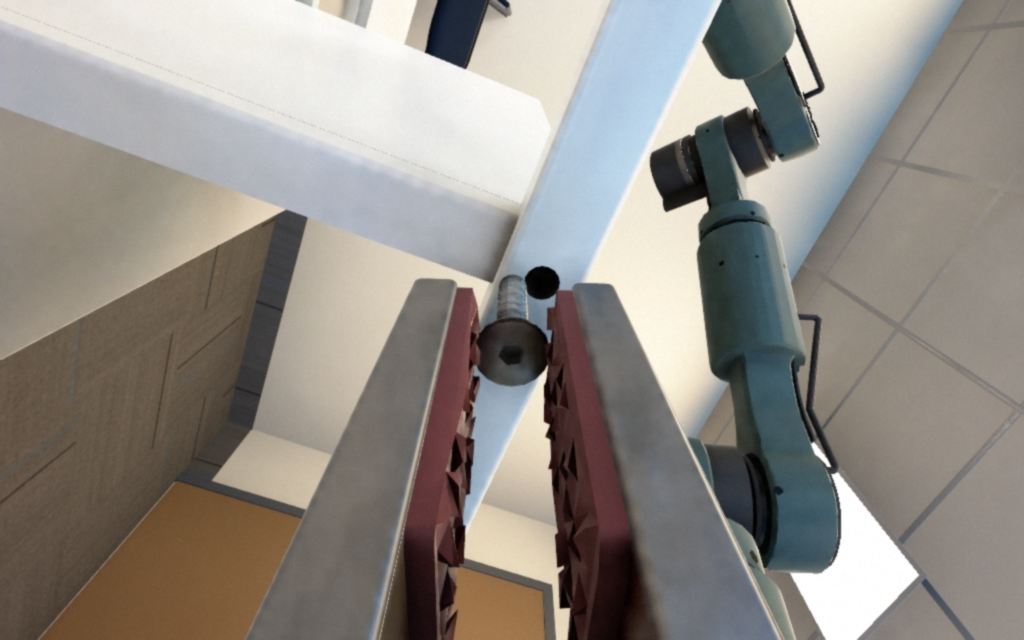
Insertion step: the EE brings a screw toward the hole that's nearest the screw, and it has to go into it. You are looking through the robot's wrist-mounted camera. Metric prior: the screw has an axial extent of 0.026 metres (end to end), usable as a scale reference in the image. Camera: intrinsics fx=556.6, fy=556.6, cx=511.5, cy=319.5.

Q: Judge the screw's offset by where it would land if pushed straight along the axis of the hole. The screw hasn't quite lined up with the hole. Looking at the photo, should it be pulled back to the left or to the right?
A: It should be pulled back to the right.
